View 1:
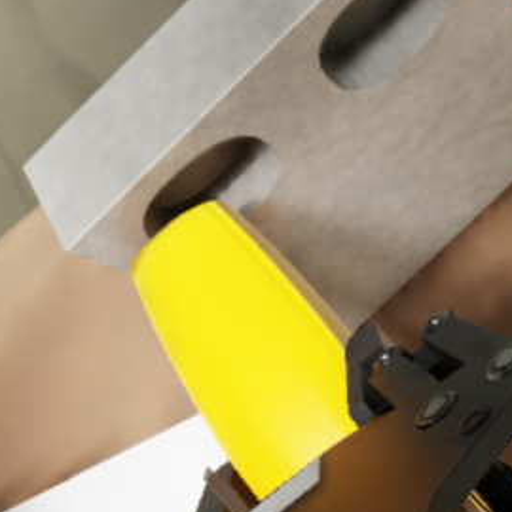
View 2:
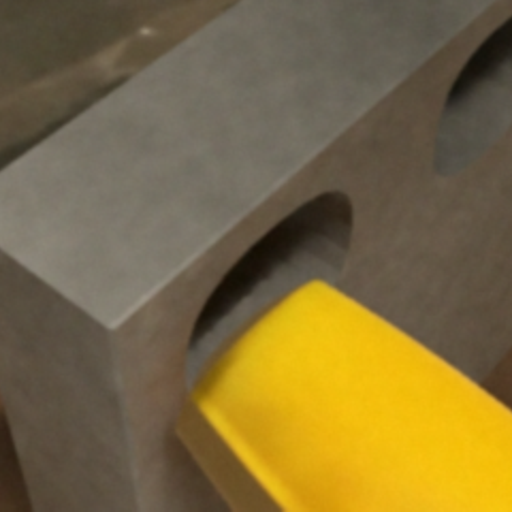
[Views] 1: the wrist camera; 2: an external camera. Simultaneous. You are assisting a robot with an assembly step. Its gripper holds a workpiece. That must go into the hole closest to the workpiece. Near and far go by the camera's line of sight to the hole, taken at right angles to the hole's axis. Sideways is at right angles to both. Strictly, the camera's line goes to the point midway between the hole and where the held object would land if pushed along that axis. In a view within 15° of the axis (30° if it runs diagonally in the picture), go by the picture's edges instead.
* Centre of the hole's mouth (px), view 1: (214,195)
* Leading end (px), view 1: (175,231)
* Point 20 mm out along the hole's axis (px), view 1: (257,259)
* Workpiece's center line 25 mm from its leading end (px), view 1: (240,322)
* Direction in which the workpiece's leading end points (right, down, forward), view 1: [-0.61, -0.71, 0.35]
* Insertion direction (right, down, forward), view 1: [-0.54, -0.63, 0.56]
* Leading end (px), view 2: (233,341)
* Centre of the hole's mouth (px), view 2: (274,296)
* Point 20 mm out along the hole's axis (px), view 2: (397,379)
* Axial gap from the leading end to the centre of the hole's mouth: 3 mm
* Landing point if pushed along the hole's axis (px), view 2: (217,329)
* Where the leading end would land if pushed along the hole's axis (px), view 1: (170,222)

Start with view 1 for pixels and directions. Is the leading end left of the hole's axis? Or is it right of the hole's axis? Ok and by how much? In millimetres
11 mm left

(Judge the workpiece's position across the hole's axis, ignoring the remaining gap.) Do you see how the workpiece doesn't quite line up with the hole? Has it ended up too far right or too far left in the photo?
It's ended up too far left.

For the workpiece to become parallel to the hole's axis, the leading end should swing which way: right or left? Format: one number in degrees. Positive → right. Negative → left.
3

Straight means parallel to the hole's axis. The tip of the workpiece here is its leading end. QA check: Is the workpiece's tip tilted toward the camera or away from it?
The tip is tilted 13° toward the camera.
